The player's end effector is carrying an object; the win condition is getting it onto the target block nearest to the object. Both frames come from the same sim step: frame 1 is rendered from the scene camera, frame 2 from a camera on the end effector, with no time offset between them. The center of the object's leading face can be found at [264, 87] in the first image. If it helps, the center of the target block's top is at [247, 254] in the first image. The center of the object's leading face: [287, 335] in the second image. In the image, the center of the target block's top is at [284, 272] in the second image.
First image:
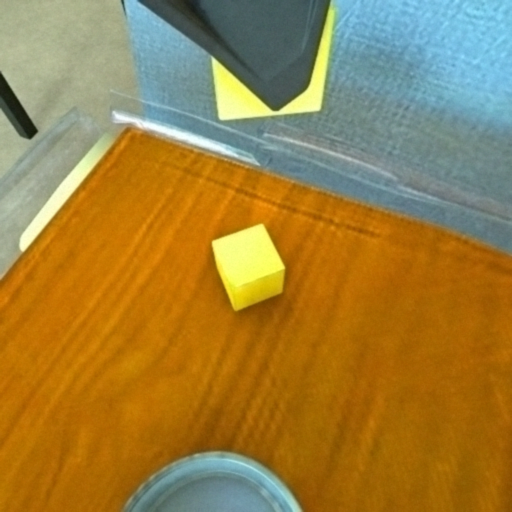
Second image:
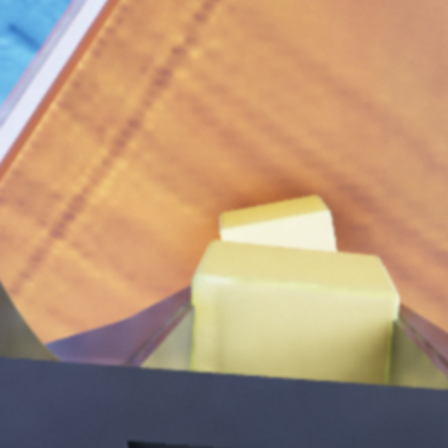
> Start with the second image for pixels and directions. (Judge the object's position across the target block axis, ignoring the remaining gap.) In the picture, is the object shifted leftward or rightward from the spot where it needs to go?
It's shifted leftward.
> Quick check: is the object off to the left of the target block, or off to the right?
It's off to the left.
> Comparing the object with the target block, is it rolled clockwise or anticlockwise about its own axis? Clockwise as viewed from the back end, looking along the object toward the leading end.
clockwise
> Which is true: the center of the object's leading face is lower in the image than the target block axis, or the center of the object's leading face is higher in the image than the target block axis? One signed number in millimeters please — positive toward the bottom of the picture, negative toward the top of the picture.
-10
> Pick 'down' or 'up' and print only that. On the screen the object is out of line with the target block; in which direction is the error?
up
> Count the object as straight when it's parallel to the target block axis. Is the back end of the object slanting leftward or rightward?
It slants leftward.
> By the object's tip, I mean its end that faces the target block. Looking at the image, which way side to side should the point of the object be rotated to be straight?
Left
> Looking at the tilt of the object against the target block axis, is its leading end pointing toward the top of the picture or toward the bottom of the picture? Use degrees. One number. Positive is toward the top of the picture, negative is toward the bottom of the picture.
-1
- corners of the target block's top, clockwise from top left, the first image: [210, 240], [262, 222], [286, 268], [231, 289]
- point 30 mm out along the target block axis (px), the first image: [245, 220]
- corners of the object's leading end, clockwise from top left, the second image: [209, 238], [381, 252], [362, 427], [198, 414]
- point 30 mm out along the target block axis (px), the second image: [293, 299]
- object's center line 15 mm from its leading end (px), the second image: [288, 360]
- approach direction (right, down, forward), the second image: [-0.07, -0.25, 0.97]
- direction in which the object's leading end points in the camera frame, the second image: [0.00, -0.23, 0.97]
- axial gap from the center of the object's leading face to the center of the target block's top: 93 mm
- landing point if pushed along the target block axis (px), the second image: [261, 237]
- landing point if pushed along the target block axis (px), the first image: [263, 240]
